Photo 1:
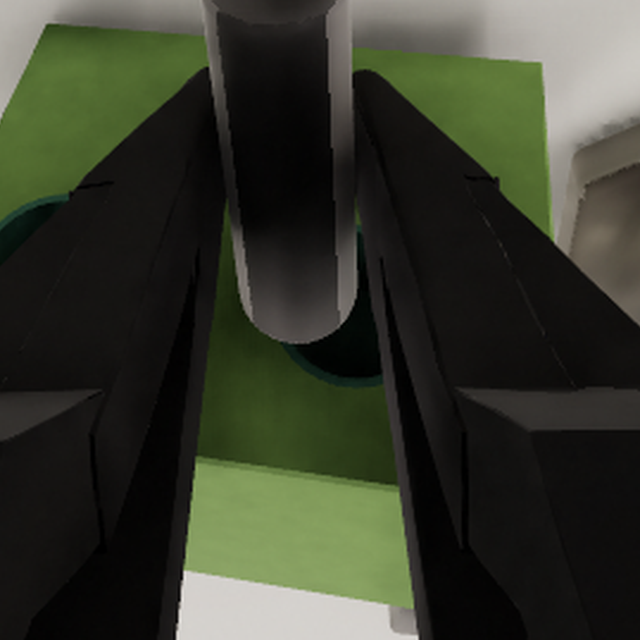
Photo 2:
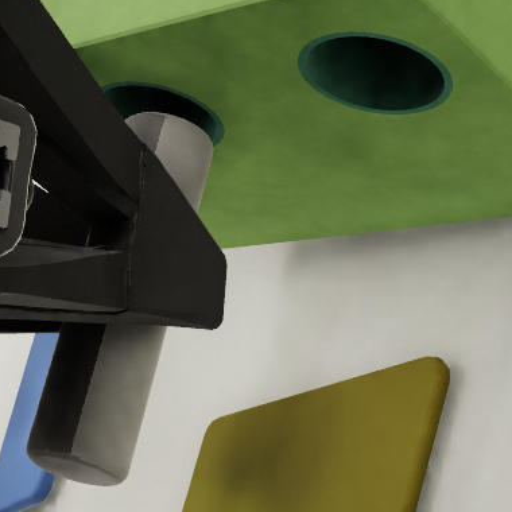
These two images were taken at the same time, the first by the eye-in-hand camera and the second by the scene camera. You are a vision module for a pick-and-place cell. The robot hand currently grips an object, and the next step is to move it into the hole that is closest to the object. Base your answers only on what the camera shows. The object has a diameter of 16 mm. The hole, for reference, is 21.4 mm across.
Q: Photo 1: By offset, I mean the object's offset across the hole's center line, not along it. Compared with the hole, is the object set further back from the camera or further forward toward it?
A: Further forward
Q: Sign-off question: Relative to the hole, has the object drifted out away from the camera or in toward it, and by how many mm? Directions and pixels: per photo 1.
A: In toward the camera, 2 mm
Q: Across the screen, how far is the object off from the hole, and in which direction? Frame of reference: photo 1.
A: 8 mm to the left
